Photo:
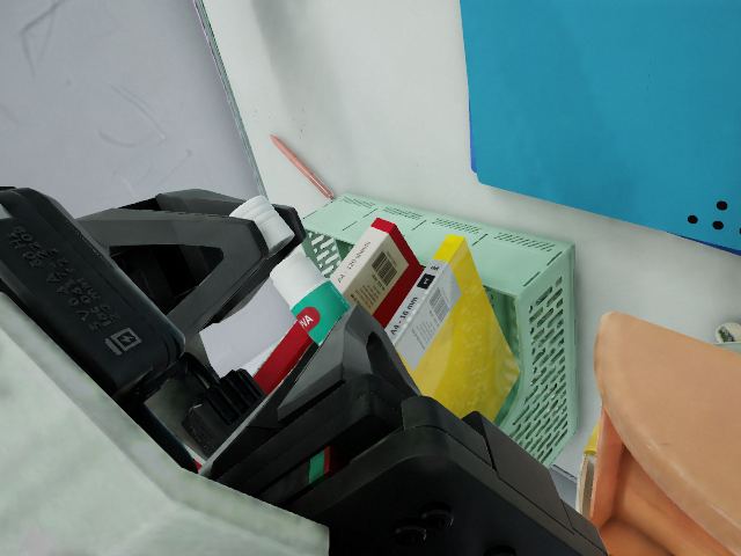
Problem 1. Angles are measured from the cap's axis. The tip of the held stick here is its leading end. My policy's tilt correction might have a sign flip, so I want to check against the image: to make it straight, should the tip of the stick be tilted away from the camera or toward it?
The tip should be tilted toward the camera.
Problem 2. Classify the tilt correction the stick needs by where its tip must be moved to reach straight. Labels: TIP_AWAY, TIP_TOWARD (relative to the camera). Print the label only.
TIP_TOWARD
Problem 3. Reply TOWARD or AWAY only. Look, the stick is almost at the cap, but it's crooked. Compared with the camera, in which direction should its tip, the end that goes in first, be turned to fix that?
TOWARD
